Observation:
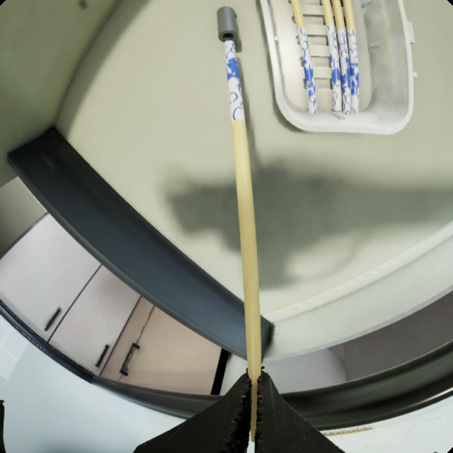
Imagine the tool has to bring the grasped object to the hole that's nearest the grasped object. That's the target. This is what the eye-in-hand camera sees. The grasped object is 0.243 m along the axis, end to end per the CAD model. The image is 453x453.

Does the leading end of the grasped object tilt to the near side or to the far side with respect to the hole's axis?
Far side
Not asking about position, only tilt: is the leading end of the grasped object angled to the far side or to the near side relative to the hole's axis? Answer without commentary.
Far side
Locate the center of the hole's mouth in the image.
(228, 36)
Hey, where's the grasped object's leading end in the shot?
(229, 43)
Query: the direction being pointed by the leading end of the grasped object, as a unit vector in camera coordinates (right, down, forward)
[-0.06, -0.99, 0.15]
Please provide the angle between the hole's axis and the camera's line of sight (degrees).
41
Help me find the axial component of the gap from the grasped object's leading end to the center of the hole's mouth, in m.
0.009
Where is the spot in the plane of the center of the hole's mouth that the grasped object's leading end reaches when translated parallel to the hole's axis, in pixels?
(228, 36)
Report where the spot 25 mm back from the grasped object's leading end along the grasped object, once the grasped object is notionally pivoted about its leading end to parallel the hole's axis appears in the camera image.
(231, 67)
